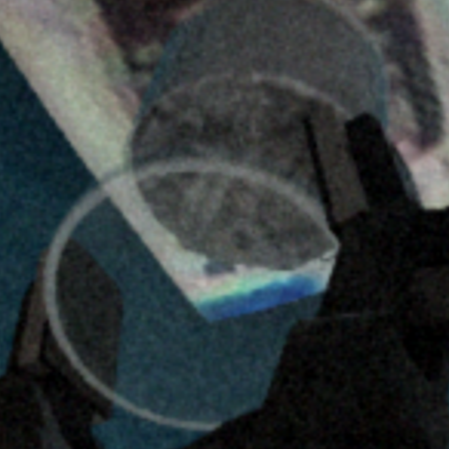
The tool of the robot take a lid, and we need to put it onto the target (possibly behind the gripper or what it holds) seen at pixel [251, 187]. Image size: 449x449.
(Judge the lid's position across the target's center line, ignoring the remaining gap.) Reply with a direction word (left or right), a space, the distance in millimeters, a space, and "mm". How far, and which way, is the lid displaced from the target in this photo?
left 4 mm

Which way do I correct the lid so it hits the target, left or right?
right

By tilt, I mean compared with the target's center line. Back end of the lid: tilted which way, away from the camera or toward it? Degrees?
Toward the camera, 17°

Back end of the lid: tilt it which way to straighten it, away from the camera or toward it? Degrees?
Away from the camera, 17°

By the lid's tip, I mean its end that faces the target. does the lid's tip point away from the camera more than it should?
yes
